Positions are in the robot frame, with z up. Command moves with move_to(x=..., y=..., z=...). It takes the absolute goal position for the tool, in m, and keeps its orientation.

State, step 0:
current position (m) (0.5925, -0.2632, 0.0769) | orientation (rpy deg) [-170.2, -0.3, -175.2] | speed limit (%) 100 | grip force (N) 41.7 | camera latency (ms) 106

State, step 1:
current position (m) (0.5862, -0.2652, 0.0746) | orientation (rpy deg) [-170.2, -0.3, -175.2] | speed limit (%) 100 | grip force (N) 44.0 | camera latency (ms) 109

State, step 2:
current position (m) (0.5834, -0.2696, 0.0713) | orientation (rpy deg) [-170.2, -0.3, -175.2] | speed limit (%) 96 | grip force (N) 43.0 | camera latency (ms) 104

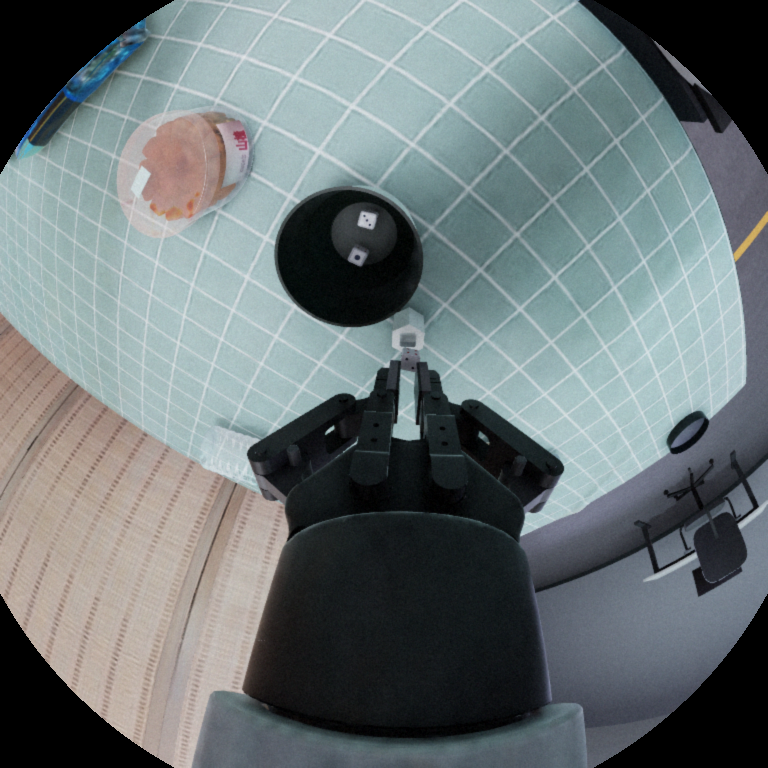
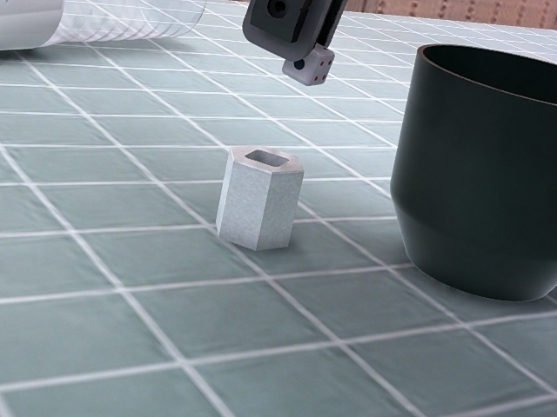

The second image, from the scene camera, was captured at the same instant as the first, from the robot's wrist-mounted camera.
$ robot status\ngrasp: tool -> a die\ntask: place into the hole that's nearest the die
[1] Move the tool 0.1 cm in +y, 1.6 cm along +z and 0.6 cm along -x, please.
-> move_to(x=0.5774, y=-0.2686, z=0.0873)

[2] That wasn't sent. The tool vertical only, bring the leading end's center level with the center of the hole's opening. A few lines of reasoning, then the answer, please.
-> Now at (0.5834, -0.2696, 0.0713)
Move by (0.0000, 0.0000, -0.0286)
x: 0.5834 + 0.0000 = 0.5834
y: -0.2696 + 0.0000 = -0.2696
z: 0.0713 - 0.0286 = 0.0427
=> move_to(x=0.5834, y=-0.2696, z=0.0427)

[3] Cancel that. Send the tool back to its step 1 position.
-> move_to(x=0.5862, y=-0.2652, z=0.0746)
